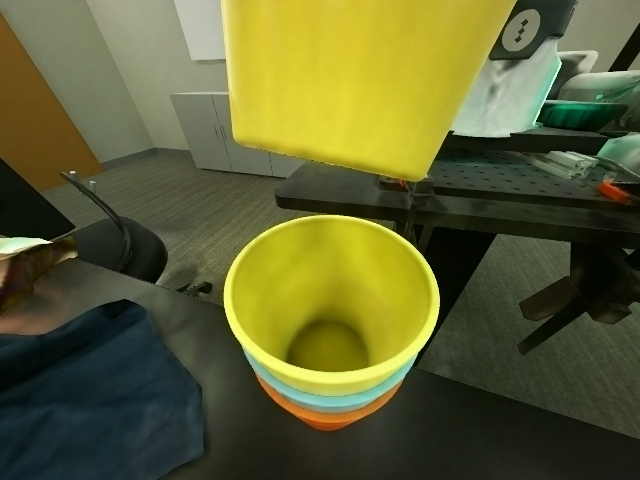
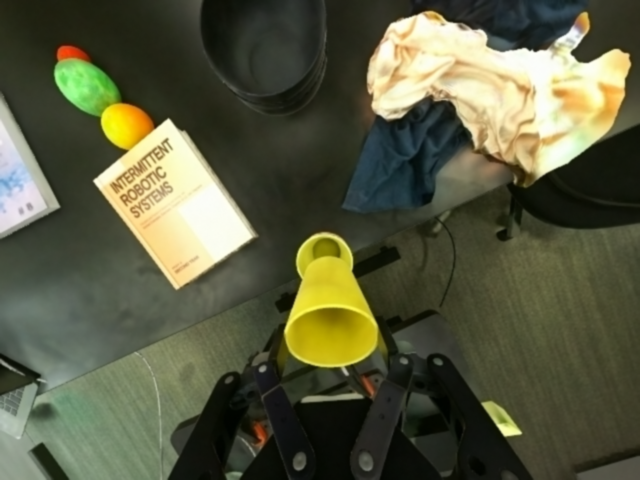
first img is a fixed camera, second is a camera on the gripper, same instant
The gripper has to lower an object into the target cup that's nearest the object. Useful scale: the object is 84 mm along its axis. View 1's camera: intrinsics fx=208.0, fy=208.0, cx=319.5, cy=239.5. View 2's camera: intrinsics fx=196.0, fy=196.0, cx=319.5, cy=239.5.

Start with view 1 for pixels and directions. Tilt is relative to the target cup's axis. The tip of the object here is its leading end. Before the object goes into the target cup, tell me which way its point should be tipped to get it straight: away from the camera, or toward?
Away
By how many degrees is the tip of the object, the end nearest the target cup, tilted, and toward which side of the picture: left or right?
11° to the left
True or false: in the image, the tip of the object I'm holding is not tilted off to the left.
False
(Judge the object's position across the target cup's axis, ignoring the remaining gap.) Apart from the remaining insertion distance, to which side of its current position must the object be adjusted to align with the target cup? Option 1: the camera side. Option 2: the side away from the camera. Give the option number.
1
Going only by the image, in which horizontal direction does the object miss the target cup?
Leftward
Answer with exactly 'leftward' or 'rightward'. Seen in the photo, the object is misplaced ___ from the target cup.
leftward
